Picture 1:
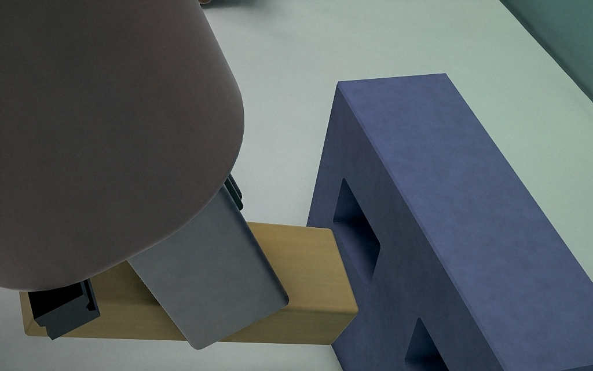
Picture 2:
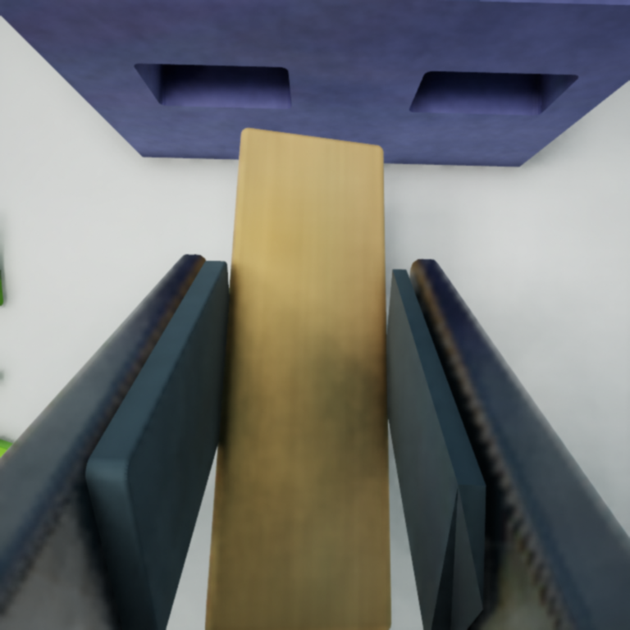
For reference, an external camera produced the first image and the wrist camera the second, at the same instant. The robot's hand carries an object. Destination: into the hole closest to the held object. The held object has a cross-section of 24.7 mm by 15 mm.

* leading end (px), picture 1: (332, 286)
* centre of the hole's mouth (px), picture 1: (355, 233)
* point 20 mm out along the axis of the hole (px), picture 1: (281, 242)
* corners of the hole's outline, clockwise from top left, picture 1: (343, 175), (381, 245), (368, 292), (332, 222)
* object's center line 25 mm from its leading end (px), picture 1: (240, 281)
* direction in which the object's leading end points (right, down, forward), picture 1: [0.86, 0.09, 0.50]
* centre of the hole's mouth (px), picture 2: (218, 88)
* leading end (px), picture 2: (307, 158)
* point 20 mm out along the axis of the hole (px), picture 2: (215, 196)
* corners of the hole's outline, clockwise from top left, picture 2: (131, 63), (287, 67), (292, 109), (160, 105)
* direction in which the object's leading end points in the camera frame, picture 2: [0.02, -0.96, 0.28]
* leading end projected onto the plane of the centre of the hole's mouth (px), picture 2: (309, 90)
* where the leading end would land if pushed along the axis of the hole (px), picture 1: (379, 279)
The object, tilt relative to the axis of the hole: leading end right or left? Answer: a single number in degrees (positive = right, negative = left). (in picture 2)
+1.5
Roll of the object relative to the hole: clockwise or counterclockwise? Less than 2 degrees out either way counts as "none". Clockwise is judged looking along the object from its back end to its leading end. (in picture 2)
clockwise
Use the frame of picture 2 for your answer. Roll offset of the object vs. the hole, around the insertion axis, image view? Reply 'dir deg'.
cw 10.4
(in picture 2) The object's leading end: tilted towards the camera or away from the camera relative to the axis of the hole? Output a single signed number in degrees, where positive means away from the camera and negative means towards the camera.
+14.8
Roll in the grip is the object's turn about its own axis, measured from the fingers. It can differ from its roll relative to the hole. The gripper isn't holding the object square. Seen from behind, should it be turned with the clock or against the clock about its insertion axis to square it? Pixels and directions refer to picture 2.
It should be turned against the clock.
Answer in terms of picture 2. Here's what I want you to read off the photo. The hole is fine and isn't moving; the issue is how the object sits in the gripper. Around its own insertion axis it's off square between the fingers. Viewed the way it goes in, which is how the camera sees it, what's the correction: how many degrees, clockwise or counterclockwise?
11.1 degrees counterclockwise
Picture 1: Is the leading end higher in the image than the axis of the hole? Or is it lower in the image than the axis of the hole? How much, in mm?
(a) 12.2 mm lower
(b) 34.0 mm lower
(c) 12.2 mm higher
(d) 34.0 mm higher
a
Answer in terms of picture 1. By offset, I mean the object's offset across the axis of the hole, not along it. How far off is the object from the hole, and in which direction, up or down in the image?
12.2 mm down
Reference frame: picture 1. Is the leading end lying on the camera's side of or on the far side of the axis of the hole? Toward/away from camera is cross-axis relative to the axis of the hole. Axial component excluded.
camera's side
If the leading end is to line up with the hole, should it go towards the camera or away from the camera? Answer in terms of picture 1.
away
